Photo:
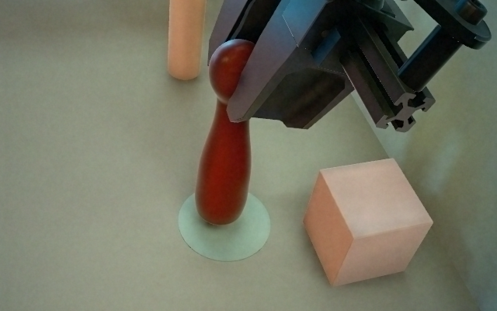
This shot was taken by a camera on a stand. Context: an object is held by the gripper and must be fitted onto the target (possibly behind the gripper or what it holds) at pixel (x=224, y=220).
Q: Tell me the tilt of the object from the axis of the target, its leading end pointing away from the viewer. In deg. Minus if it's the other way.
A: -2
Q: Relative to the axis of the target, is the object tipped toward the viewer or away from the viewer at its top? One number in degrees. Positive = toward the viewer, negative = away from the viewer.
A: -2
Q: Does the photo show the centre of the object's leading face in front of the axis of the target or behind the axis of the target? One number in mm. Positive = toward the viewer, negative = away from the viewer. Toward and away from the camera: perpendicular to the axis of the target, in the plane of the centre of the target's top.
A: -3
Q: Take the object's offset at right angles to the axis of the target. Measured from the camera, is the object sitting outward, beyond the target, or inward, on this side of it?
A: Outward
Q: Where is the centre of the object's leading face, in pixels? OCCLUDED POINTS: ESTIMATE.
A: (219, 207)
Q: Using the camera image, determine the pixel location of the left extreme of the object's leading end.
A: (195, 204)
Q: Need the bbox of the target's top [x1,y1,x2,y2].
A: [178, 185, 270, 260]
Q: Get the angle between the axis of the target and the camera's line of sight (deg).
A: 37°
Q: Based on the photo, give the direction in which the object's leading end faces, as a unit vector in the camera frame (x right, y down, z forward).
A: [-0.13, 0.70, 0.71]
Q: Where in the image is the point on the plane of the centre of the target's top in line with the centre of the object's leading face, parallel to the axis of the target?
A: (218, 212)
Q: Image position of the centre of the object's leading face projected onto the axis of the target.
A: (225, 215)
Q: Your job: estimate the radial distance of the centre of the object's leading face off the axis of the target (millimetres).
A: 4 mm
